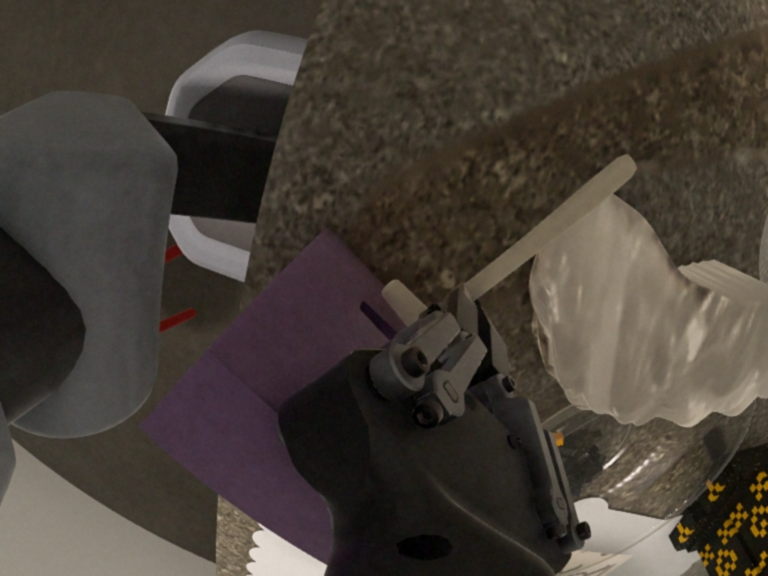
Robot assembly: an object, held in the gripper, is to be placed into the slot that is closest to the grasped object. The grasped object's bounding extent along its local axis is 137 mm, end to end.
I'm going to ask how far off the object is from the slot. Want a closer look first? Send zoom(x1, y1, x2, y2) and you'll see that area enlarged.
zoom(310, 60, 690, 440)
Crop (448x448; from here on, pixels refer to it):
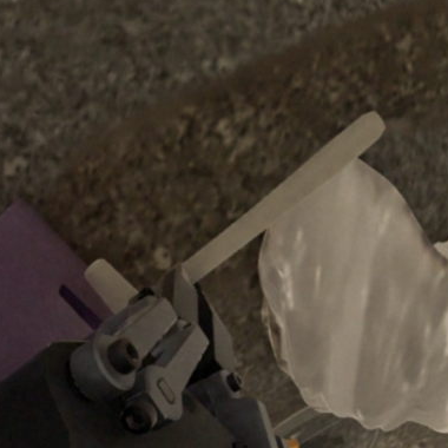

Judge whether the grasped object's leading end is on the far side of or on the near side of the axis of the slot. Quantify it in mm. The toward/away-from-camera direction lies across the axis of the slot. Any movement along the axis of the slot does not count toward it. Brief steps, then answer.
Leading end at (123, 323), slot at (107, 335)
Gap along the axis ≈ 4.9 mm
Pushed straight in, it lands at (114, 329)
Its miss has a component of 8.9 px to the far side
Scale that way ≈ 0.83 px/mm
Offset = 8.9 / 0.83 = 10.7 mm
Answer: far side, 10.7 mm

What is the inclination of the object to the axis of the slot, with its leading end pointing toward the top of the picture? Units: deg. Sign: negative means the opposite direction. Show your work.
Leading end at (123, 323)
50 mm back along its center line: (219, 250)
If it were straight, that would be at (218, 248)
The difference has a component of 2.2 px toward the bottom of the picture
At about 2.53 px/mm, that's 2.2 / 2.53 = 0.9 mm
Its rear end leans asin(0.9 / 50) = 1° that way, so its leading end points toward the top of the picture
Answer: 1

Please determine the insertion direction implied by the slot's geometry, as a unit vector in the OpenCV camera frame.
[-0.73, 0.61, 0.30]

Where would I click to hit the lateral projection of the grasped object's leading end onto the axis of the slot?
(116, 327)

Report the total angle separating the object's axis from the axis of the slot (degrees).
1°
